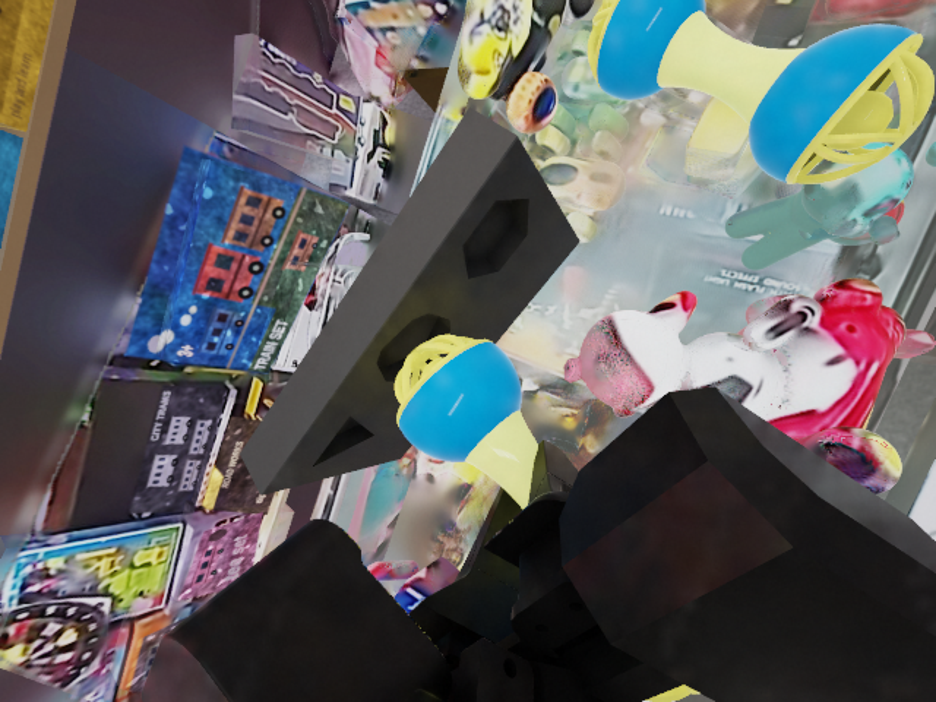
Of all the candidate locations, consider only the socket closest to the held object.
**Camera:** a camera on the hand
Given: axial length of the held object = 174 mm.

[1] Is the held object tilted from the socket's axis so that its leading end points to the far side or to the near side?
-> Near side
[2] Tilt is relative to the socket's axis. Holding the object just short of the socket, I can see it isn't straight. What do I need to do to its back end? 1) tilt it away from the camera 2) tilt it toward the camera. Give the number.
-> 2
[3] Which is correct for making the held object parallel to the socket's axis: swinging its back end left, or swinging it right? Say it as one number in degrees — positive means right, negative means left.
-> 0.0
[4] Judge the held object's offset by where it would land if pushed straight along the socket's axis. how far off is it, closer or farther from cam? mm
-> closer, 14.8 mm
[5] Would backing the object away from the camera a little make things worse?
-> No
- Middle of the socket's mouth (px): (415, 348)
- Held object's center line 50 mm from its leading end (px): (482, 423)
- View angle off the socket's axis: 60.1°
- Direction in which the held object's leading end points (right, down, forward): [-0.65, -0.68, 0.33]
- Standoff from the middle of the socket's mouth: 11.6 mm
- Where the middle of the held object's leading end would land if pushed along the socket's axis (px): (406, 338)
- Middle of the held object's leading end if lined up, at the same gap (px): (427, 362)
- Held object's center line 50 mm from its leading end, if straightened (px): (481, 422)
